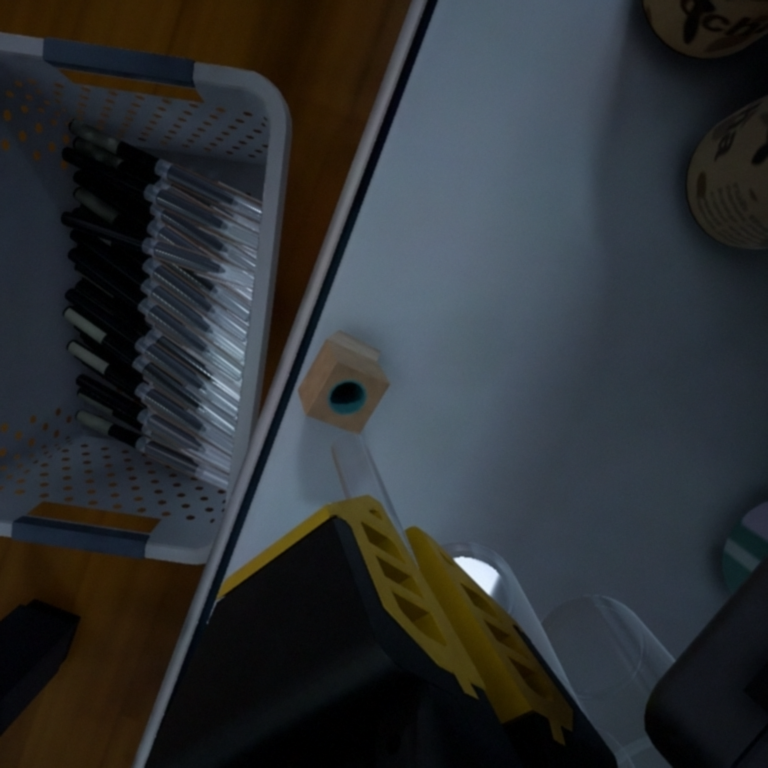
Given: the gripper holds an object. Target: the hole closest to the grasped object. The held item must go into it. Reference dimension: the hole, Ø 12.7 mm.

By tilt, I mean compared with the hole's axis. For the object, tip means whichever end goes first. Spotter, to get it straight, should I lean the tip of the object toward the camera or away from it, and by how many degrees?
Toward the camera, 4°
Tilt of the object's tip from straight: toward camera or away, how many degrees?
Away, 4°
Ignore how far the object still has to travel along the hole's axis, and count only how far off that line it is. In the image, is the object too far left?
Yes
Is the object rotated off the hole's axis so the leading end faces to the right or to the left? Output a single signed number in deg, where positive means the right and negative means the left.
0
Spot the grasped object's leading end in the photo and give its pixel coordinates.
(347, 445)
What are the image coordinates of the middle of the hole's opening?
(347, 397)
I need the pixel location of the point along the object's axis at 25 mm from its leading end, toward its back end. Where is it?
(363, 487)
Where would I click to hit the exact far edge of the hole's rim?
(353, 411)
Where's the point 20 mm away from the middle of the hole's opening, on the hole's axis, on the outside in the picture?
(359, 425)
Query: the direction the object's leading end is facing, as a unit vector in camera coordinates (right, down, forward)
[-0.23, -0.40, 0.89]
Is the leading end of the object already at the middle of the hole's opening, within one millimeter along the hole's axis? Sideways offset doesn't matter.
No
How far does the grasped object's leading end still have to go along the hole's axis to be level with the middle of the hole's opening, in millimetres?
27 mm
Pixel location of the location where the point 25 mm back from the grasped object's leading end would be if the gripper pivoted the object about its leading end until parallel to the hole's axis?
(366, 491)
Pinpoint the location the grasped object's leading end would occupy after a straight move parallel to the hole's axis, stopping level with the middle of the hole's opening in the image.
(332, 405)
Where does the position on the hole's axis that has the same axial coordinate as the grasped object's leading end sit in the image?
(364, 436)
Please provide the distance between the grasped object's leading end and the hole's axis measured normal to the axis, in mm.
6 mm
